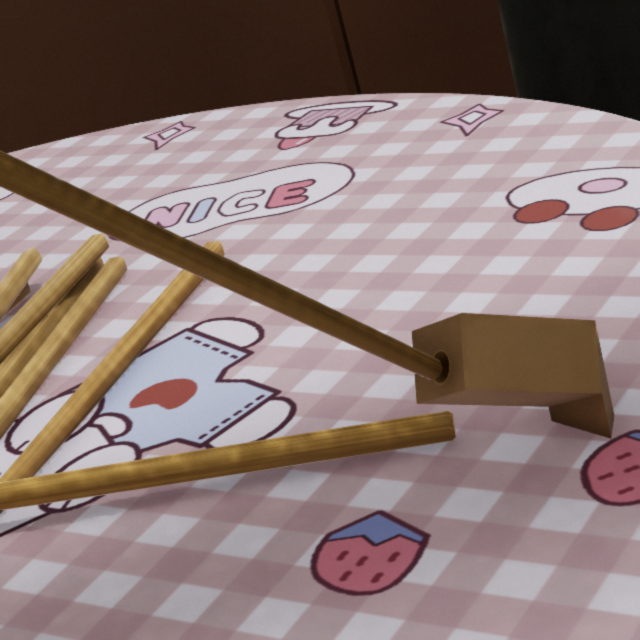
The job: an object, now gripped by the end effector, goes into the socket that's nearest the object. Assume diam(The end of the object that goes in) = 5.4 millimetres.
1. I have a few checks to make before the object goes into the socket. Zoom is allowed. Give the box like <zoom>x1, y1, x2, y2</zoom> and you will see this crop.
<zoom>350, 300, 480, 430</zoom>
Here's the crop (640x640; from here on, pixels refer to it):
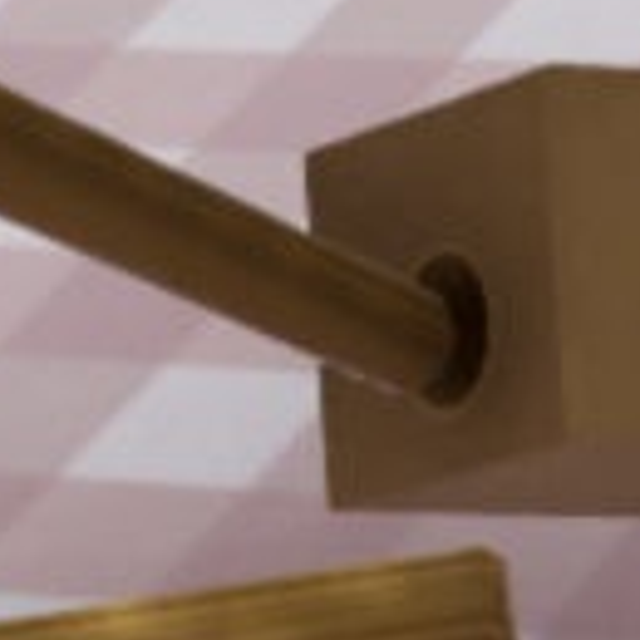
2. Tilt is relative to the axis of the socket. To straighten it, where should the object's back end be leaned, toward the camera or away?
It should be leaned away from the camera.
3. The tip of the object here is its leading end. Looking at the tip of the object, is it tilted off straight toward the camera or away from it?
Away
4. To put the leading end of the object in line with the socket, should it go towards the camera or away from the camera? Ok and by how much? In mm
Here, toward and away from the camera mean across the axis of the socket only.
Away, 2 mm
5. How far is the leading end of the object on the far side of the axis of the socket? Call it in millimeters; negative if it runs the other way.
-2
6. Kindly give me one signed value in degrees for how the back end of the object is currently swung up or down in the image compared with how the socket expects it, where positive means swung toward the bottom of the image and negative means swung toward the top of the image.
-18°
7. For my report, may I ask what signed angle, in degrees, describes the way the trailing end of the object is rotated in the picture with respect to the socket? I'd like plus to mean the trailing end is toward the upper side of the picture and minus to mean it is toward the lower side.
+18°
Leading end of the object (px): (428, 350)
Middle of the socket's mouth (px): (445, 330)
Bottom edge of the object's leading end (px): (413, 400)
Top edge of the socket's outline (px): (447, 251)
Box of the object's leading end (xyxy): [392, 300, 464, 400]
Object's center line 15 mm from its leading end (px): (190, 240)
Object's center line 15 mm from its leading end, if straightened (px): (157, 340)
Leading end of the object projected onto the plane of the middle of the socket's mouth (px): (462, 351)
